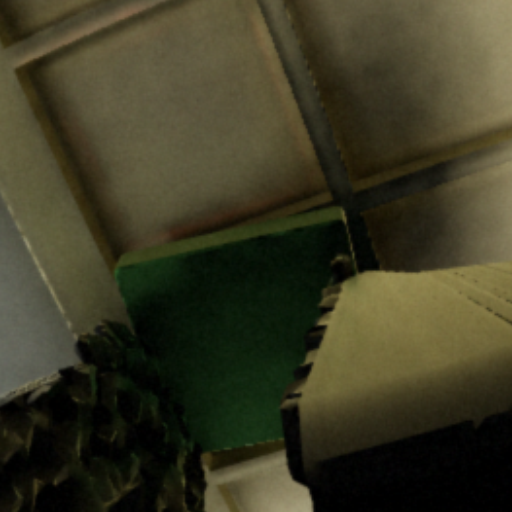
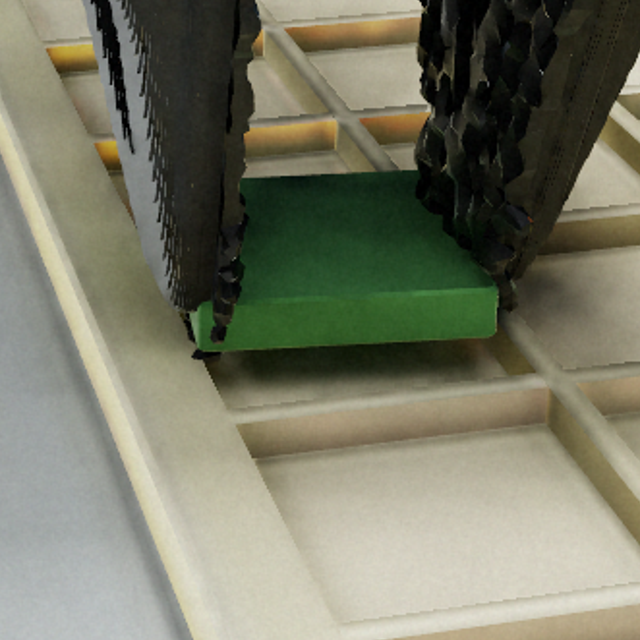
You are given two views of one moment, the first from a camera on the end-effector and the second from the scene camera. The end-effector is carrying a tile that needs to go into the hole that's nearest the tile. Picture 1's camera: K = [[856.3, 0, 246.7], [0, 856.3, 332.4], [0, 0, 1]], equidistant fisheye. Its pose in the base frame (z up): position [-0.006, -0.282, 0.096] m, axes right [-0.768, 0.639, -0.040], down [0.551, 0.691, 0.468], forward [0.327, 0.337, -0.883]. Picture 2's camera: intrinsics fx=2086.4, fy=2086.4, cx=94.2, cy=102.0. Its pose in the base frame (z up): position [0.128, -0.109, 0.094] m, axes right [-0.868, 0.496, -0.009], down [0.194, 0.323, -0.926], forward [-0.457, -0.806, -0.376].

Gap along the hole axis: 1.4 mm
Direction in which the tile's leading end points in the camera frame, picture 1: [0.05, -0.46, 0.88]
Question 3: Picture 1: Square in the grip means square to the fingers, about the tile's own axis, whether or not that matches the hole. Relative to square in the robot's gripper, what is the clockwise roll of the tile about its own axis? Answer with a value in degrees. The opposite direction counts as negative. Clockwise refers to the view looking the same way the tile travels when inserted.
5.4
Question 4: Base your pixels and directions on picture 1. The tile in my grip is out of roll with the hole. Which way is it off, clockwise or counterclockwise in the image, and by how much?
Clockwise, by 7.3°.
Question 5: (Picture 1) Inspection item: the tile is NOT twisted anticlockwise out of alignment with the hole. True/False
True
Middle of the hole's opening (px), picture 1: (269, 356)
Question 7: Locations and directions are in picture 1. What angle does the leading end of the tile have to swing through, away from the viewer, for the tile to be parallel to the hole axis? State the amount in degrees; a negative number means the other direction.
-0.2
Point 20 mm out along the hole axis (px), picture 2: (343, 109)
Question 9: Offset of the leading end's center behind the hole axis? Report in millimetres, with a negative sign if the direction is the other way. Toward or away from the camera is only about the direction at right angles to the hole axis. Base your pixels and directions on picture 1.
-4.4
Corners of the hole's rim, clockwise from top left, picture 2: (150, 263), (428, 235), (541, 374), (226, 410)
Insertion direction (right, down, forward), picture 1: [0.04, -0.47, 0.88]
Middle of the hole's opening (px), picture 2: (335, 315)
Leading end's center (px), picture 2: (322, 278)
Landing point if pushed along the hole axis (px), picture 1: (256, 323)
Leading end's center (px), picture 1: (256, 329)
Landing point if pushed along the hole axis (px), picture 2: (321, 292)
